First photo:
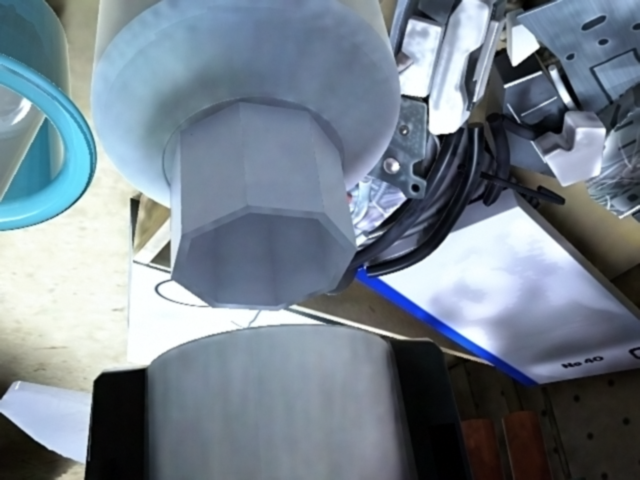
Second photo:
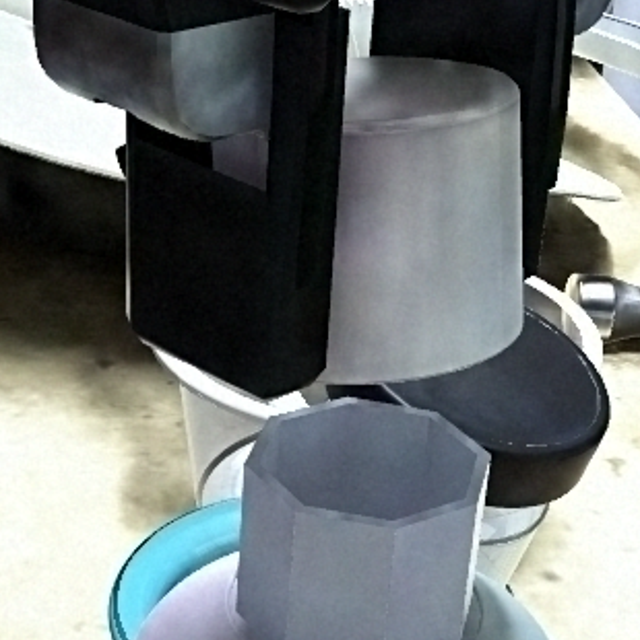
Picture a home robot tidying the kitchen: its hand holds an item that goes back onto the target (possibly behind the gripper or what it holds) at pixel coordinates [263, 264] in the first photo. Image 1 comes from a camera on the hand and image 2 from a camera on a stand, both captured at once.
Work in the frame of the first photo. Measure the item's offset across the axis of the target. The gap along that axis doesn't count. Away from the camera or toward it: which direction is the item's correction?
Toward the camera.

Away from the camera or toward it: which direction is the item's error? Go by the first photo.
Away from the camera.

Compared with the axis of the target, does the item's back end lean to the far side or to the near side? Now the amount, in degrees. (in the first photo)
Far side, 10 degrees

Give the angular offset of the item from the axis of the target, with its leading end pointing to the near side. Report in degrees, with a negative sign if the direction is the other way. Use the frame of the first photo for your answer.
10

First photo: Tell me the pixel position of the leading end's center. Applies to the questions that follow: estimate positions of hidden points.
(269, 365)

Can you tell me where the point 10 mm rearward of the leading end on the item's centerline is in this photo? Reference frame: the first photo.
(276, 441)

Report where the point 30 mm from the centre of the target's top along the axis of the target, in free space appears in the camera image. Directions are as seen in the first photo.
(282, 472)

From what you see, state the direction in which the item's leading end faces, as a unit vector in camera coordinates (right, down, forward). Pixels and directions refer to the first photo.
[-0.11, -0.89, 0.44]

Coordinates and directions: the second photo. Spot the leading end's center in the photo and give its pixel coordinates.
(368, 327)

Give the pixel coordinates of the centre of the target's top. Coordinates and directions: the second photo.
(370, 457)

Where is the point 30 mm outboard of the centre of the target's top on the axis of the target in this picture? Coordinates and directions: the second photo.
(395, 201)

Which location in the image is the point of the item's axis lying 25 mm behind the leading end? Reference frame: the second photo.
(356, 91)

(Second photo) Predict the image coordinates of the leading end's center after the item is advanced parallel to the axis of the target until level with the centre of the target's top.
(357, 449)

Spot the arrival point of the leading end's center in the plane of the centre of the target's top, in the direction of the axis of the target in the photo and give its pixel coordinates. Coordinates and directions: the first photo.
(261, 272)

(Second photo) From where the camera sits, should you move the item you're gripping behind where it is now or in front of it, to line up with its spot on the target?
In front

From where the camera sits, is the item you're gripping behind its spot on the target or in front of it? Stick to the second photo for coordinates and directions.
Behind

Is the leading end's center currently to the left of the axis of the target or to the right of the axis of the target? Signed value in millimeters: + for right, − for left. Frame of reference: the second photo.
-1.5

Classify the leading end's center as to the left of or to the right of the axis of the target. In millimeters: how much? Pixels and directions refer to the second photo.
Left, 1.5 mm
